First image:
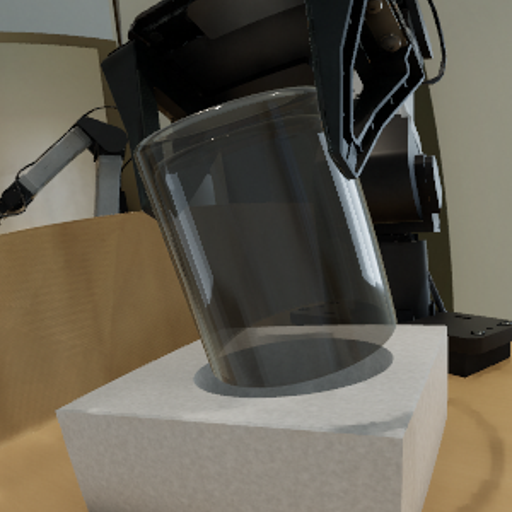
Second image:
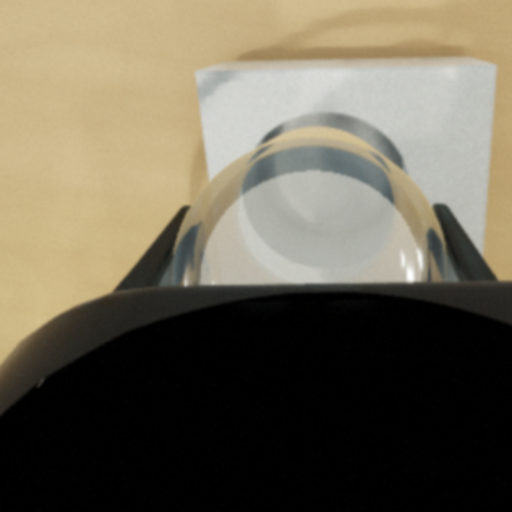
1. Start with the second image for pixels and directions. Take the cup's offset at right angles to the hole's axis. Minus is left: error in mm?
-3.0 mm
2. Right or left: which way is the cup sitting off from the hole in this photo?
left
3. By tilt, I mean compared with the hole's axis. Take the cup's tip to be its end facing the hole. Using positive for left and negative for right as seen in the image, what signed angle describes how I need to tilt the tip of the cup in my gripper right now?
-1.6°
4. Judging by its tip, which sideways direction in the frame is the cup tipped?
Left
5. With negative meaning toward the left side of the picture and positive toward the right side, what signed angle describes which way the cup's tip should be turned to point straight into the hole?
+1.6°
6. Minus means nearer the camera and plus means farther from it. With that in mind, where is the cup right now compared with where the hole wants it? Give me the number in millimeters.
+3.7 mm
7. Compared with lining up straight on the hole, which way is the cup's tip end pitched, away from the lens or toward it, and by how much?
Away from the lens, 13.8°
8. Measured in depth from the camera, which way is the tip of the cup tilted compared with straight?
Away from the camera
